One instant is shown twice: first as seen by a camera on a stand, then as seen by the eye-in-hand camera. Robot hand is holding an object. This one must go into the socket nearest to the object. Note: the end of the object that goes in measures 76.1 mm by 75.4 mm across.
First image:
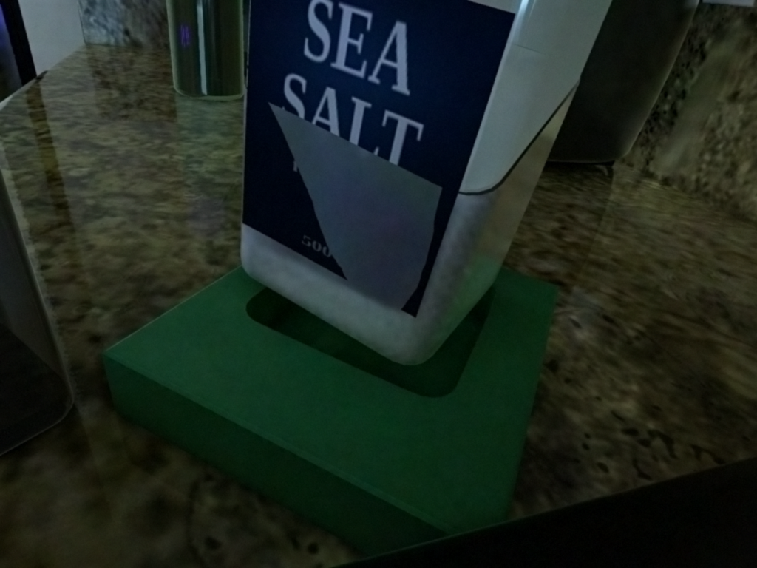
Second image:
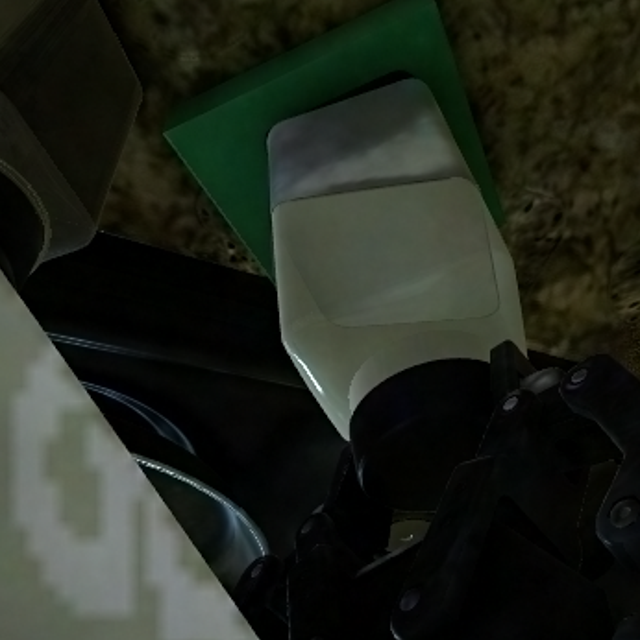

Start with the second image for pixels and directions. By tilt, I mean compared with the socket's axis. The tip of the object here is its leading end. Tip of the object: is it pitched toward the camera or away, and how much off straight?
Toward, 3.3°

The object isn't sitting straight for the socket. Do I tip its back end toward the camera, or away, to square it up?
Toward

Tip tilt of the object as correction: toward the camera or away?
As correction, the tip should be tilted 3.3° away from the camera.

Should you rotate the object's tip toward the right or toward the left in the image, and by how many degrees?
Toward the right, 1.7°

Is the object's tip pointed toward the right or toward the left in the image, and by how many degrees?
Toward the left, 1.7°

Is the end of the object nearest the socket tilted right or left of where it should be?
left

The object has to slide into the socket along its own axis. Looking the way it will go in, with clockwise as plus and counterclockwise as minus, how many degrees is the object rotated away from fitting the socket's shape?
+6.8°

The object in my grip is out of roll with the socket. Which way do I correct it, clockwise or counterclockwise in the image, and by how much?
Counterclockwise, by 6.8°.

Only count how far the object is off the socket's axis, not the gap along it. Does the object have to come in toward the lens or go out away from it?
out
